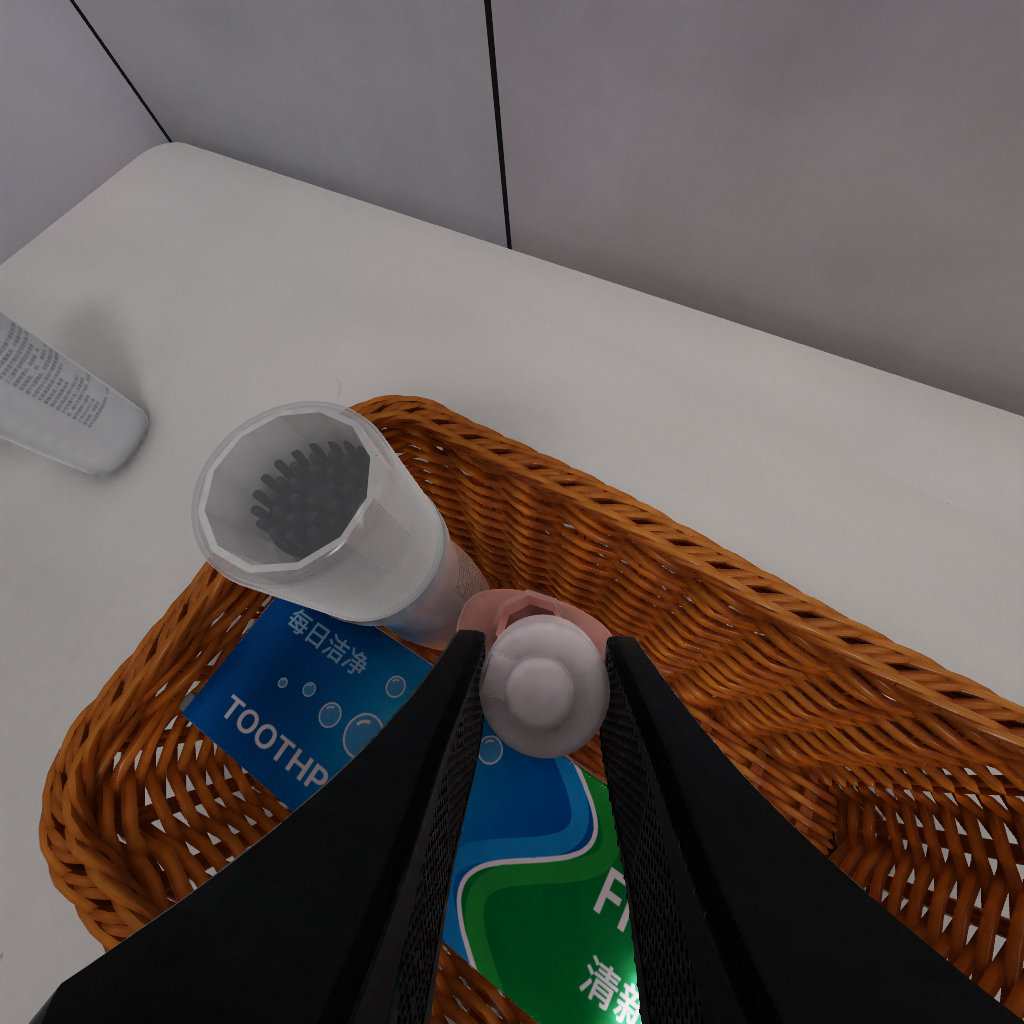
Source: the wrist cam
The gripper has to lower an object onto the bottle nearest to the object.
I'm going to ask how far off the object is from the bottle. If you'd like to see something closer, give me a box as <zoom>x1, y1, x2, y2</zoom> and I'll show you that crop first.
<zoom>430, 540, 720, 830</zoom>
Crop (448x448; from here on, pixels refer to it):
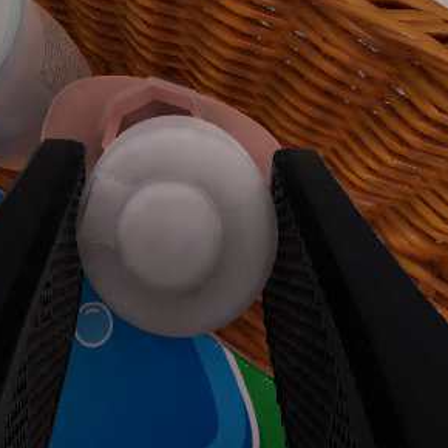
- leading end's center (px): (175, 203)
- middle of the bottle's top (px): (156, 140)
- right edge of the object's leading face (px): (264, 202)
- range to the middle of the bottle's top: 10.9 cm
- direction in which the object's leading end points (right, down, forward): [0.07, 0.13, 0.99]
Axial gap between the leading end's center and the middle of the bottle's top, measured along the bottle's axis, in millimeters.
Can't tell exactly from nearly end-on: probably 0 to 12 mm. A side view would help.
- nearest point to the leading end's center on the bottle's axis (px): (154, 136)
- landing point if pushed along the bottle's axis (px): (176, 204)
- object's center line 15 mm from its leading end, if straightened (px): (173, 200)
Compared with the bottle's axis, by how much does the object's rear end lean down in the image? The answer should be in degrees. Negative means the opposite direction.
14
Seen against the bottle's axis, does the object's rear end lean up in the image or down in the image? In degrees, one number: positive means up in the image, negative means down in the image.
-14
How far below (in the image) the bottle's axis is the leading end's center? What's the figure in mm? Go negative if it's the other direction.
9.5
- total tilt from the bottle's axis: 14°
